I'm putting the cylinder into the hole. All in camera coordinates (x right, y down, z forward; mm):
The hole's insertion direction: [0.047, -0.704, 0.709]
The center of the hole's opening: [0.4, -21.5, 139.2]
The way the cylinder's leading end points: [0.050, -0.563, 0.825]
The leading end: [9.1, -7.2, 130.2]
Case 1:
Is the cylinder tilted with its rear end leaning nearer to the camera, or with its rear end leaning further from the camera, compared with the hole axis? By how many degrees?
10° nearer

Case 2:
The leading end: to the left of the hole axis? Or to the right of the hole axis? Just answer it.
right

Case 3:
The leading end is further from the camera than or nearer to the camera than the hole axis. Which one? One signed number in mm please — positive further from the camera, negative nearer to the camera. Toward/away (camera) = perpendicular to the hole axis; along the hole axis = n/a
4
